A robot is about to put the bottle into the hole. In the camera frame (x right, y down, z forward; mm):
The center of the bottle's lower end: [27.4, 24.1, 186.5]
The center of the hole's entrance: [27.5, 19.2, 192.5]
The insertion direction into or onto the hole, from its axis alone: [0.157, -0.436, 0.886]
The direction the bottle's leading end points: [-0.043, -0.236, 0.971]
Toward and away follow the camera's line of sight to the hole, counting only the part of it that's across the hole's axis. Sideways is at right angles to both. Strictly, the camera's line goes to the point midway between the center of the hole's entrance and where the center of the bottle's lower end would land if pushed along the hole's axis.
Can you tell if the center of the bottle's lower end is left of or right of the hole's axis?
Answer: right
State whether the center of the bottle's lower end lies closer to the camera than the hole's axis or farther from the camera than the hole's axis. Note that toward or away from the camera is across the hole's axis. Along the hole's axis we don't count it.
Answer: farther
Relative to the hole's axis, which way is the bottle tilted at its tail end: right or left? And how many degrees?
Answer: right, 12°
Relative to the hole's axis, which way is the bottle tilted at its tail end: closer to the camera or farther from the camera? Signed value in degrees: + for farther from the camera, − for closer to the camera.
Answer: -13
